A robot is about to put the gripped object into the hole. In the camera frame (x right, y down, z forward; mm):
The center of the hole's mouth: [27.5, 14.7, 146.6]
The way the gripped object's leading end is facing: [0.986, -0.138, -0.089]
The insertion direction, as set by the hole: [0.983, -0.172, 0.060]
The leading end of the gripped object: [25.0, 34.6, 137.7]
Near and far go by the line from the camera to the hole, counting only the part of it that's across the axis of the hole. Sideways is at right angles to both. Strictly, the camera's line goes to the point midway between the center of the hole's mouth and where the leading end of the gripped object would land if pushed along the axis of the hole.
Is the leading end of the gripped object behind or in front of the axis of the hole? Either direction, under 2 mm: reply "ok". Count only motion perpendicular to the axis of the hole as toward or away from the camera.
in front
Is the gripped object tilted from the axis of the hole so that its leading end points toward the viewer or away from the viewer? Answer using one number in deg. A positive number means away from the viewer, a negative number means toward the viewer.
-8.0
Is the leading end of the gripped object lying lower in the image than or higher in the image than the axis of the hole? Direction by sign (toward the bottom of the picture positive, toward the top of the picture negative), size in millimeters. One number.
20.5
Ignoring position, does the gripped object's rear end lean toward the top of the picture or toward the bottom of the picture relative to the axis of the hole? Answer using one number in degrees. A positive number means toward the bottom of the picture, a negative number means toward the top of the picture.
-3.6
